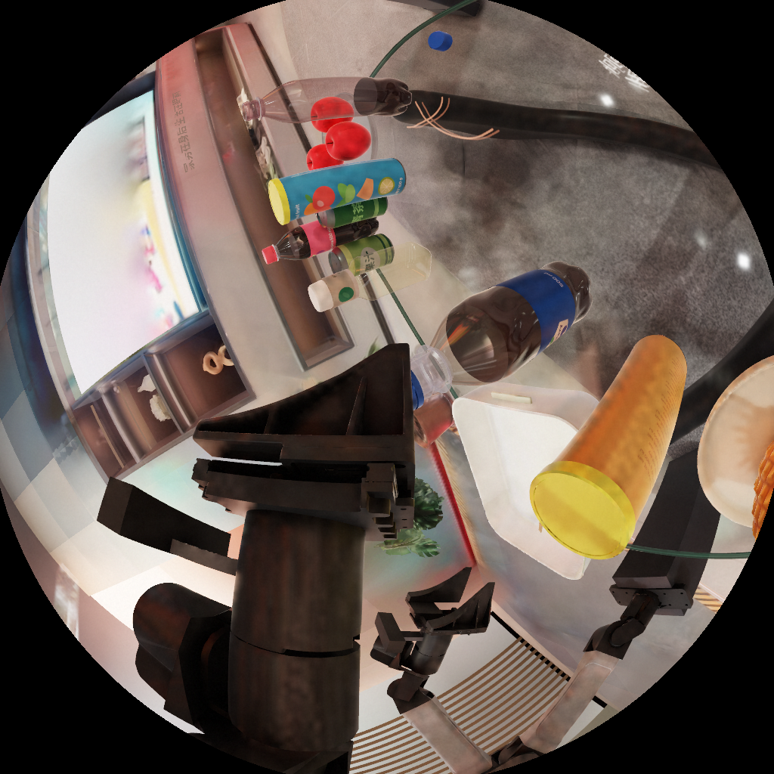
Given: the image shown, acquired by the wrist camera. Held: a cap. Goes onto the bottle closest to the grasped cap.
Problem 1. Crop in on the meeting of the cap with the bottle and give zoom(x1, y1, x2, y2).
zoom(370, 330, 470, 430)
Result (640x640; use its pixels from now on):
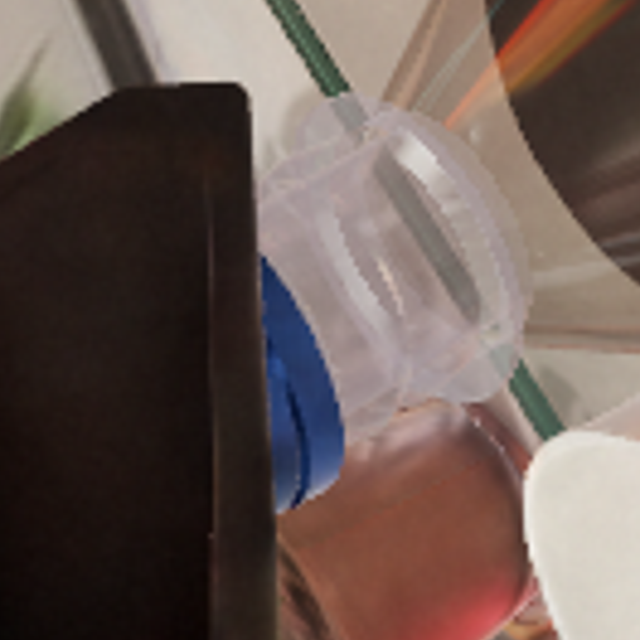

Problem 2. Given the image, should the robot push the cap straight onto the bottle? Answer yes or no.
Yes. It's lined up and straight, so guide it straight on.
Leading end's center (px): [240, 344]
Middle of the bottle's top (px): [258, 335]
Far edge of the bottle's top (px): [215, 360]
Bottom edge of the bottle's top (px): [326, 453]
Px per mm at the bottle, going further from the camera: 4.2
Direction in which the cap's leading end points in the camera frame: [0.83, -0.46, 0.31]
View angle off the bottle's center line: 67 degrees
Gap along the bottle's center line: 2.1 mm
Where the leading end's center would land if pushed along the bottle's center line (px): [258, 334]
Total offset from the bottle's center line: 0.2 mm
